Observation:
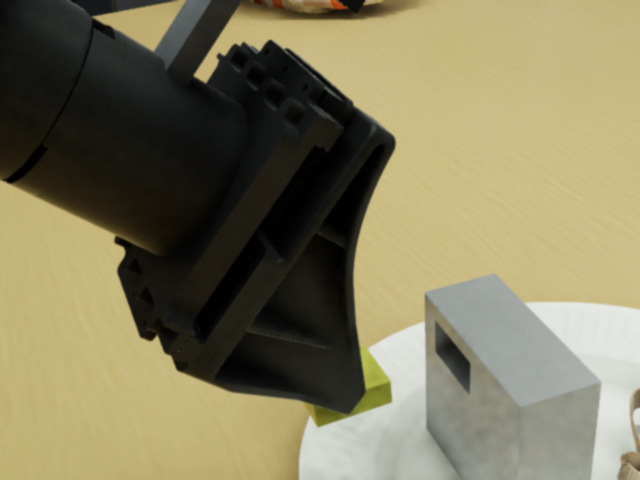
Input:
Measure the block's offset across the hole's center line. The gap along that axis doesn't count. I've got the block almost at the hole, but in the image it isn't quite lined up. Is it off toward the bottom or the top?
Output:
top
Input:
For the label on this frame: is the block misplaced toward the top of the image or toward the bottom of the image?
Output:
Top
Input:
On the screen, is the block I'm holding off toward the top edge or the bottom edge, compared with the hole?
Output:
top
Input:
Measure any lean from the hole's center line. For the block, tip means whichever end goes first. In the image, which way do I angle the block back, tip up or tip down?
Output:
Tip down
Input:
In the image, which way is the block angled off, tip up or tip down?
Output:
Tip up
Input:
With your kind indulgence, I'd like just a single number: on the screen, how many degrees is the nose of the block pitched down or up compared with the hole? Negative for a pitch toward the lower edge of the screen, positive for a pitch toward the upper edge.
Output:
+2°
